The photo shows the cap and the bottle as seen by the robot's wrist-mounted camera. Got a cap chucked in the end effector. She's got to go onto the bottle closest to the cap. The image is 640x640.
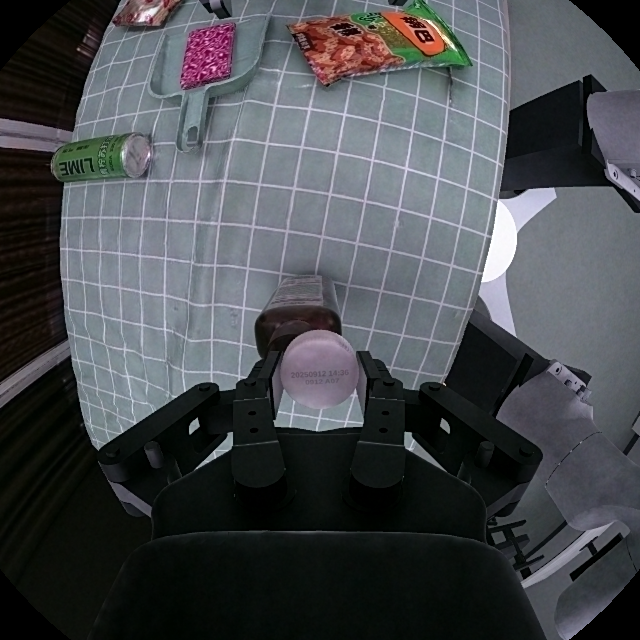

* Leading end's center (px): [319, 365]
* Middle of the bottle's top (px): [293, 360]
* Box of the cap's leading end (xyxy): [282, 329, 356, 397]
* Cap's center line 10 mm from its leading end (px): [319, 372]
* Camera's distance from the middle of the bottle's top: 16.5 cm
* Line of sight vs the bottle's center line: 29°
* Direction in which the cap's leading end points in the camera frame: [0.00, -0.24, 0.97]
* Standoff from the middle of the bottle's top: 7 mm
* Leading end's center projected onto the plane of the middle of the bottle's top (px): [319, 358]
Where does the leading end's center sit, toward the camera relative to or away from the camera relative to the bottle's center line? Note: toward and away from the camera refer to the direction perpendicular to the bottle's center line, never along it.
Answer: Toward
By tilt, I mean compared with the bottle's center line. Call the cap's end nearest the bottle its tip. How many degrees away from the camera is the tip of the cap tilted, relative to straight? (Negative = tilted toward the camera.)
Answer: 6°
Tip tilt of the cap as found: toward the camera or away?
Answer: As found, the tip is tilted 6° away from the camera.
